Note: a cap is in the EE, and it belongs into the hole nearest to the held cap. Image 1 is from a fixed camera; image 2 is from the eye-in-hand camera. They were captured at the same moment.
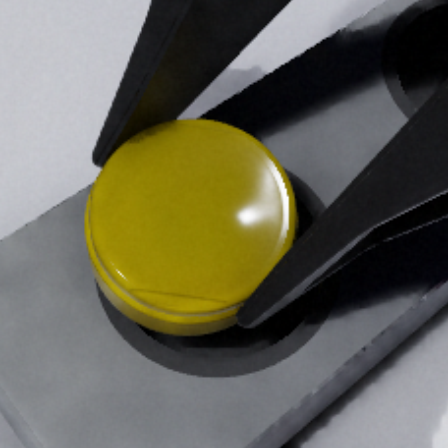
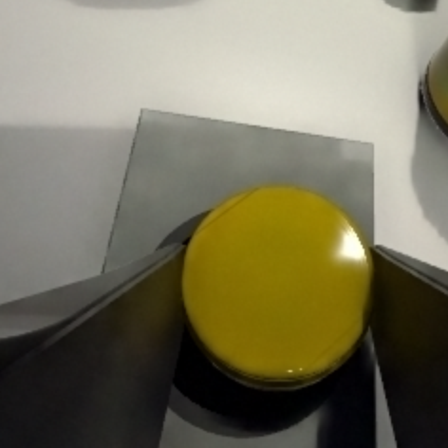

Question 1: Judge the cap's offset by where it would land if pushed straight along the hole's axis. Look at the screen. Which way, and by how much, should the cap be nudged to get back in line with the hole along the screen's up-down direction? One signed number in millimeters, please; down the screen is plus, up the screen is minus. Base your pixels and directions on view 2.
+3.1 mm
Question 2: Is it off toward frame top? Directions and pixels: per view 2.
Yes
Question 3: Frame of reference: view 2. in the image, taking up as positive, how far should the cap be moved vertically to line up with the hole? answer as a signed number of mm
-3.1 mm
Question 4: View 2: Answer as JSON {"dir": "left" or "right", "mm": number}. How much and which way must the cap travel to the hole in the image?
{"dir": "left", "mm": 6.1}
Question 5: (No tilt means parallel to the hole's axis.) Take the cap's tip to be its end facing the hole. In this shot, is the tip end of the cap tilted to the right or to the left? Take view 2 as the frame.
It's tilted to the right.
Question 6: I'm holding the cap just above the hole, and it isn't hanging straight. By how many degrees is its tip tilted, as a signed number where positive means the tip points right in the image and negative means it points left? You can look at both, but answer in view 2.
8°
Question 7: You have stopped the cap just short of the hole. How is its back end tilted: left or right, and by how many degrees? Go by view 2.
Left, 8°
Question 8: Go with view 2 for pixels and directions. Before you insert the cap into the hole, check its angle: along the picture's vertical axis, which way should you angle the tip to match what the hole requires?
Up
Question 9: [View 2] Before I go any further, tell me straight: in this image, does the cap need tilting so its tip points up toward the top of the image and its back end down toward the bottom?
Yes
